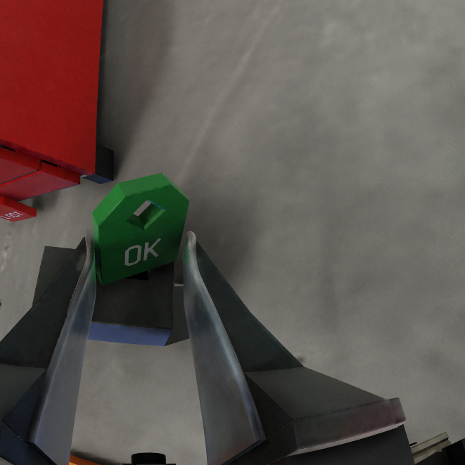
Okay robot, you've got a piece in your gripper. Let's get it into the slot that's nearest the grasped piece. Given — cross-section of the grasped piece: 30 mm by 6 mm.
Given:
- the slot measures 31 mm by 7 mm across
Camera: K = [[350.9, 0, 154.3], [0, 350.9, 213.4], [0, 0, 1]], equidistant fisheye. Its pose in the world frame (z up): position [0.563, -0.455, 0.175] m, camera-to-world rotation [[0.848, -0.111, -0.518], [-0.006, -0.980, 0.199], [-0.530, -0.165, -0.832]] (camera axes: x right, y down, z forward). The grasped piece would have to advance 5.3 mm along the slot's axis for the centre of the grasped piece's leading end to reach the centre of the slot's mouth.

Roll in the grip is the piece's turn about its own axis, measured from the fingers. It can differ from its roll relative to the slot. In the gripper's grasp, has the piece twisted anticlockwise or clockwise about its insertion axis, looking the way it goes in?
Anticlockwise
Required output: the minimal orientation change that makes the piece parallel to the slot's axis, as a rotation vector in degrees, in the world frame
[9, -1, -6]
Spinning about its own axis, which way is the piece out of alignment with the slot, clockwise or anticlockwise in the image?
It's out anticlockwise.
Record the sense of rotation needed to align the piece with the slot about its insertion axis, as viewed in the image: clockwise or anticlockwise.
clockwise
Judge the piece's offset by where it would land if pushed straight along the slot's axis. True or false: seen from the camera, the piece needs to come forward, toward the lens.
False
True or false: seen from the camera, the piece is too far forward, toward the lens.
True
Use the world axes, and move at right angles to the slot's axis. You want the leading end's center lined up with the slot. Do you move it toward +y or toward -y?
+y
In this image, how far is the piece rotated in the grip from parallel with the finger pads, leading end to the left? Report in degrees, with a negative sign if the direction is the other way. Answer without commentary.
0
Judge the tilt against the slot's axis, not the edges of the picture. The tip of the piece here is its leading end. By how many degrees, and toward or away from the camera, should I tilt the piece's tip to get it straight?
11 degrees, away from the camera.
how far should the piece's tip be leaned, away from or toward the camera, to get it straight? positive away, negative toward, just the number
+11°
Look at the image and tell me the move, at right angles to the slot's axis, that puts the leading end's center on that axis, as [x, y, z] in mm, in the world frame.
[-8.9, 1.6, 5.9]
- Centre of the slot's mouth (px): (108,268)
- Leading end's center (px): (137,266)
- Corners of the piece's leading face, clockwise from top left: (95,272), (170,249), (177,260), (101,285)
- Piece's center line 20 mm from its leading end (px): (140,230)
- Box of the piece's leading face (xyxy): [95, 249, 177, 285]
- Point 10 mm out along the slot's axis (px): (107,256)
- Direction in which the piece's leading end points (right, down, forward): [-0.08, 0.70, 0.71]
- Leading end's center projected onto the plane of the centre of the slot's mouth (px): (136,272)
